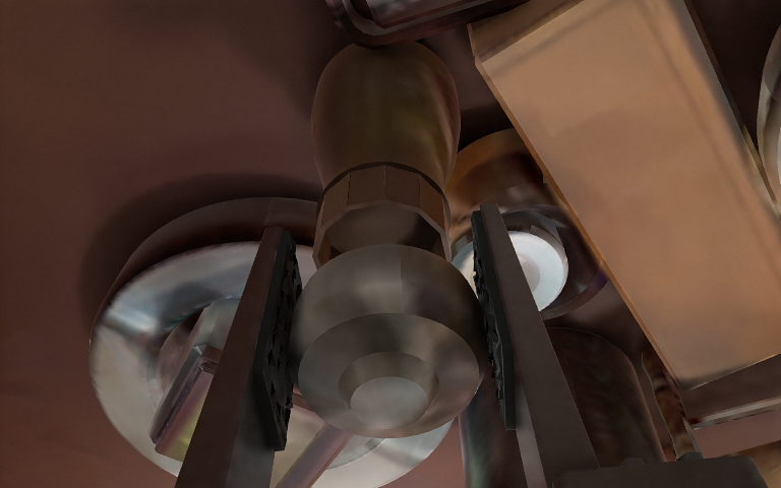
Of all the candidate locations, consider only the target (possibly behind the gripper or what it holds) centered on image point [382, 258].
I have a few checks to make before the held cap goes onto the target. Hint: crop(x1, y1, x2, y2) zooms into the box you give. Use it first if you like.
crop(130, 50, 540, 460)
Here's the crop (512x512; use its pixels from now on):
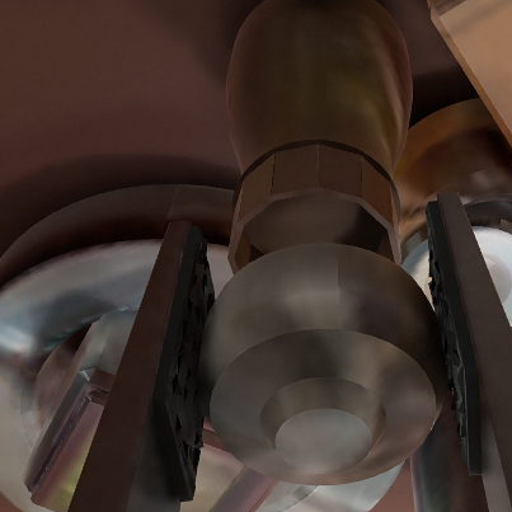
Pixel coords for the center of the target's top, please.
(314, 260)
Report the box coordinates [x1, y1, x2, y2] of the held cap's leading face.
[208, 241, 434, 409]
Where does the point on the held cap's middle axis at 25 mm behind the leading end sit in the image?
(323, 436)
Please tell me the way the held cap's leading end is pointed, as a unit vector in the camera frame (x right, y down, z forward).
[-0.02, -0.60, 0.80]
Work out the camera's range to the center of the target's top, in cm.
20.0 cm
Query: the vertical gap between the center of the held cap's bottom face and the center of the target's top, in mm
30.1 mm
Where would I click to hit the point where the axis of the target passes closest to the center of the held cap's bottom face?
(311, 357)
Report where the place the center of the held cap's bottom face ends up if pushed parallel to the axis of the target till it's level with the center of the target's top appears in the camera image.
(323, 236)
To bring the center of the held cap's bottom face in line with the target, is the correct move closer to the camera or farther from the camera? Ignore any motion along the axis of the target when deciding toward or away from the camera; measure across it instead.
farther
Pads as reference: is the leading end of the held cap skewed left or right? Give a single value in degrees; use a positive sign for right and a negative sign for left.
0
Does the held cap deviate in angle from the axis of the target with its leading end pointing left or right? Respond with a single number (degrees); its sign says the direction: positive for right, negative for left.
-1
